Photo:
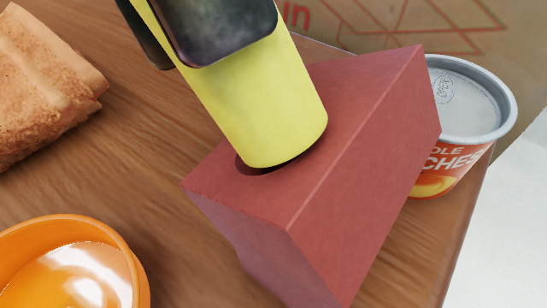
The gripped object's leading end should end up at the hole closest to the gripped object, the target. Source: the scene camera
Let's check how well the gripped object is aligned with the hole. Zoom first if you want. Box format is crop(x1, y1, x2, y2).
crop(140, 0, 380, 240)
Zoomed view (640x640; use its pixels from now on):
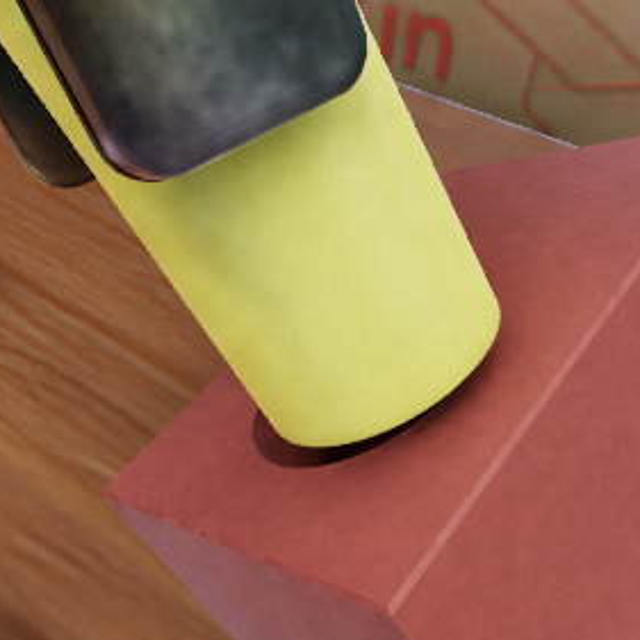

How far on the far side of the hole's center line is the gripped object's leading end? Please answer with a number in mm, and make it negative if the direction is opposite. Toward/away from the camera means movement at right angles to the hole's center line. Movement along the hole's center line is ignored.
-5

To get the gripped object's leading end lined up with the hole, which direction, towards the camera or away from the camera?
Away

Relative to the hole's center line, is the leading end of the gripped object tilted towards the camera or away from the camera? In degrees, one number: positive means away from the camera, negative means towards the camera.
-1

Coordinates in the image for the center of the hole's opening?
(359, 377)

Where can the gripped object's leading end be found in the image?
(381, 360)

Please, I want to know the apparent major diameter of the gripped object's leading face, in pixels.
254 px

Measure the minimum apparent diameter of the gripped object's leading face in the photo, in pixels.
117 px

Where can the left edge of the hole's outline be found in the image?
(253, 441)

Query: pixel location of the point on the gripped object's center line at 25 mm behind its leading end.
(271, 170)

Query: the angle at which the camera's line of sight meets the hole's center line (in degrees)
62°

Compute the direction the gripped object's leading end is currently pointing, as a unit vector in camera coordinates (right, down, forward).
[0.47, 0.74, 0.49]

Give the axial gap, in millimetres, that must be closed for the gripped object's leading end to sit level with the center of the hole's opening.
3 mm

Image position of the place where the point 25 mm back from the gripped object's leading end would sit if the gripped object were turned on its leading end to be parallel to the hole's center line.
(271, 172)

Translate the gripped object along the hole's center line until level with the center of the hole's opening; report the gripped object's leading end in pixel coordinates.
(393, 379)
